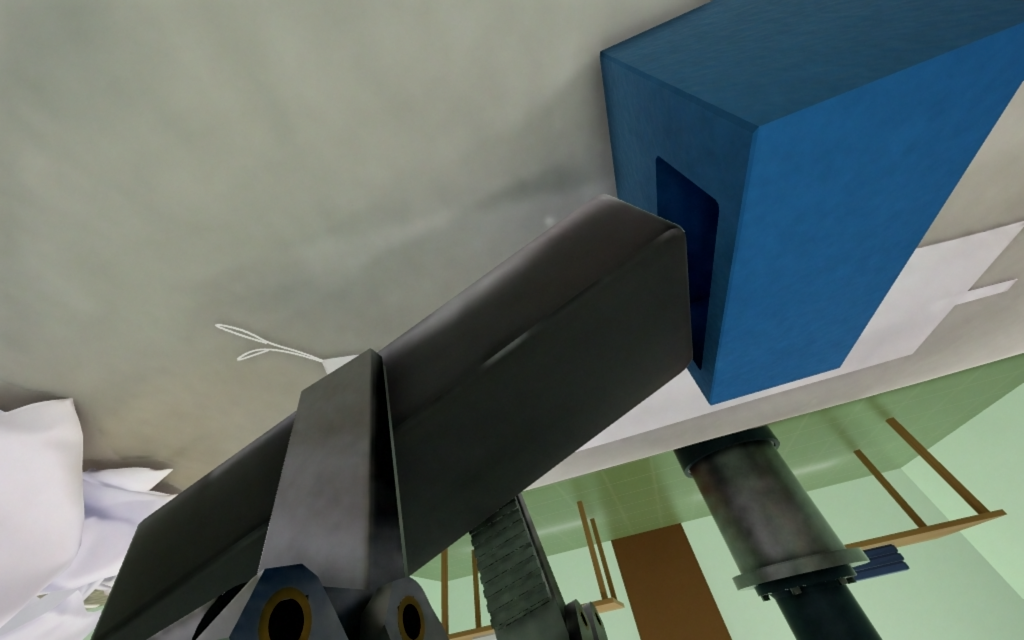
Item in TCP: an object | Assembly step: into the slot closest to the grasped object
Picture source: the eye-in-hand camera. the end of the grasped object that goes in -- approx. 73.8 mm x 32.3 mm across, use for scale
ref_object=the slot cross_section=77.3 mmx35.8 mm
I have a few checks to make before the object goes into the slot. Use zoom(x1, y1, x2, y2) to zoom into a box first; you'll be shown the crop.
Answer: zoom(360, 100, 840, 580)
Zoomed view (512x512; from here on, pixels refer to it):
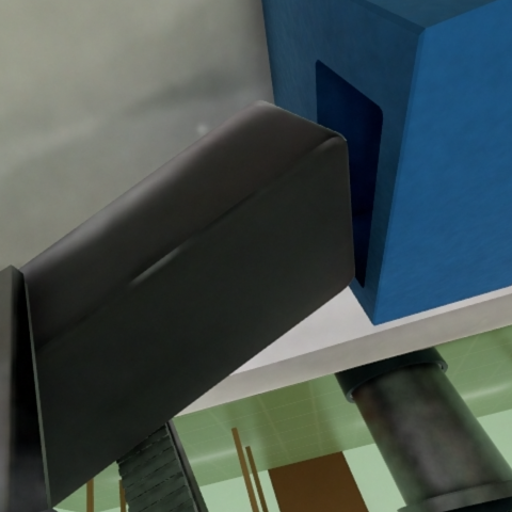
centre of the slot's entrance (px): (342, 186)
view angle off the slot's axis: 71.0°
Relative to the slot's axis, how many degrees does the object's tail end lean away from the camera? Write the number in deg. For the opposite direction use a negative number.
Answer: -9.5
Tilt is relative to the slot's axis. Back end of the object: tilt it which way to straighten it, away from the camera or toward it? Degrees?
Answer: Away from the camera, 9.5°
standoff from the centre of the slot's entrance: 8.5 mm
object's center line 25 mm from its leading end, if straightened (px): (245, 220)
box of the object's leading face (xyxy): [267, 96, 358, 277]
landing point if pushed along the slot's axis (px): (342, 186)
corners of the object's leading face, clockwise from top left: (267, 96), (350, 132), (358, 277), (298, 231)
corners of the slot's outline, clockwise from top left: (314, 53), (384, 110), (363, 290), (320, 225)
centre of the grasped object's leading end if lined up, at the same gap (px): (316, 195)
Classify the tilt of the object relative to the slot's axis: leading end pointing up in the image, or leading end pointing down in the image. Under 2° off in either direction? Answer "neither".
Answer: up
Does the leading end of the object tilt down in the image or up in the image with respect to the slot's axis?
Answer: up
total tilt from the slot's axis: 19.1°
